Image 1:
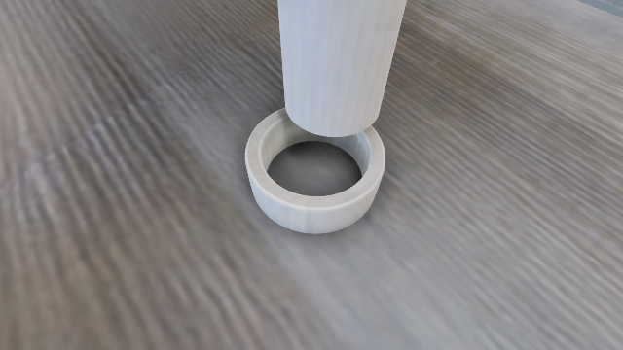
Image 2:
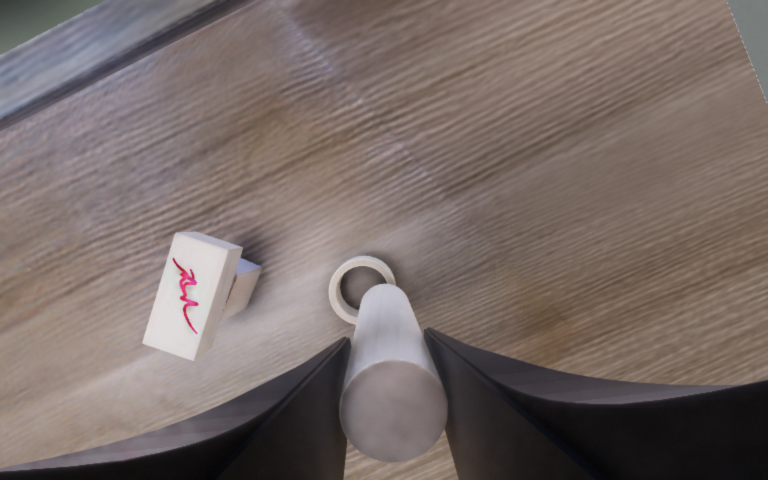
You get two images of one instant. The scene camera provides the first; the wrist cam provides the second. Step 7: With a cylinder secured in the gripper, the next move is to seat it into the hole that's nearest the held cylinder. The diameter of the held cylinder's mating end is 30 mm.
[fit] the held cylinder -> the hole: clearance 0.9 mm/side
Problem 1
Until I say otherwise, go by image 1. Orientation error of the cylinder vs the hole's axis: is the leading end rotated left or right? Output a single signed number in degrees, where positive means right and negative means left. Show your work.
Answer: Leading end at [332, 103]
30 mm back along its center line: [341, 5]
If it were straight, that would be at [341, 6]
The difference has a component of 0.4 px left
At about 4.17 px/mm, that's 0.4 / 4.17 = 0.1 mm
Its tail end leans asin(0.1 / 30) = 0° that way
Answer: 0

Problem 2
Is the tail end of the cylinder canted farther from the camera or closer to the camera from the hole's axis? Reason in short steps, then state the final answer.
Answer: Leading end at [332, 103]
30 mm back along its center line: [341, 5]
If it were straight, that would be at [341, 6]
The difference has a component of 1.6 px farther from the camera
At about 2.03 px/mm, that's 1.6 / 2.03 = 0.8 mm
Its tail end leans asin(0.8 / 30) = 2° that way, so its leading end points closer to the camera
Answer: Farther

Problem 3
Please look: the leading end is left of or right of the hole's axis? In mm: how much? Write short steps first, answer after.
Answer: Leading end at [332, 103], hole at [315, 148]
Gap along the axis ≈ 4.0 mm
Pushed straight in, it lands at [331, 112]
Its miss has a component of 13.4 px right
Scale that way ≈ 3.18 px/mm
Offset = 13.4 / 3.18 = 4.2 mm
Answer: Right, 4.2 mm

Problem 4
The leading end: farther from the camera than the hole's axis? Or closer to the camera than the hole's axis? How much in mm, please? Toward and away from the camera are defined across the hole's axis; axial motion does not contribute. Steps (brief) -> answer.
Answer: Image 1: leading end at [332, 103], hole at [315, 148]
Image 2: leading end at [385, 308], hole at [362, 292]
Let g be the gap along the axis, d the offset away from image 1's camera, and s the offset to the right in image 1
s ≈ 4.2 mm
In image 1 it looks 14.6 mm out along the axis: 0.65 g + 0.76 d - 0.03 s = 14.6
In image 2 it looks 16.1 mm across the axis (right is positive): 1.0 d + 0.04 s = 16.1
Solving: g = 4.0 mm, d = 15.9 mm
Answer: Farther, 15.9 mm
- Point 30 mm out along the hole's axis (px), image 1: [319, 59]
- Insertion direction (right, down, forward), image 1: [-0.02, 0.58, 0.81]
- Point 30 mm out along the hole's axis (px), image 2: [357, 307]
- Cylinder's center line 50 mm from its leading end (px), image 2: [387, 345]
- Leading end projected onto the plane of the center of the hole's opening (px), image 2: [385, 306]
